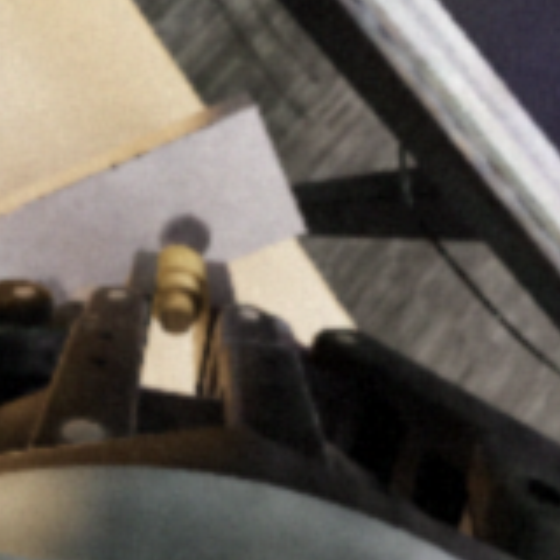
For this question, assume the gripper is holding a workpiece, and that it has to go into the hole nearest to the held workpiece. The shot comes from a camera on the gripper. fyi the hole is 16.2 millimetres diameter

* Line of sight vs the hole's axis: 23°
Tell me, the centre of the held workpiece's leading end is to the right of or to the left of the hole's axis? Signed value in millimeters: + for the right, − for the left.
-3
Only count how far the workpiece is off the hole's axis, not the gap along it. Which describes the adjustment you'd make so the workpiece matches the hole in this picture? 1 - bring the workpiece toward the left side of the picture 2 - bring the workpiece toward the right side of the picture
2
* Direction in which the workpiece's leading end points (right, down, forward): [0.04, -0.40, 0.92]
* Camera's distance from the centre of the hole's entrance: 19.6 cm
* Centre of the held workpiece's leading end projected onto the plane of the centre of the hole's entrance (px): [176, 240]
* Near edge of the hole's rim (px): [184, 214]
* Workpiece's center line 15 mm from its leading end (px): [176, 300]
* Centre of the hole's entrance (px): [184, 239]
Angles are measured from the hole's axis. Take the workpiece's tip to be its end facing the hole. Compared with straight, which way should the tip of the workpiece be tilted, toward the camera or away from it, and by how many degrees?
Away from the camera, 5°
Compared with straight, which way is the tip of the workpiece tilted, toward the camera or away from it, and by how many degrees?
Toward the camera, 5°
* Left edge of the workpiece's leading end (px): [149, 270]
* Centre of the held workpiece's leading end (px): [177, 269]
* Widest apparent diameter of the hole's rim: 52 px
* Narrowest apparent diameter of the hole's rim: 49 px
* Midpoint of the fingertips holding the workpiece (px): [176, 289]
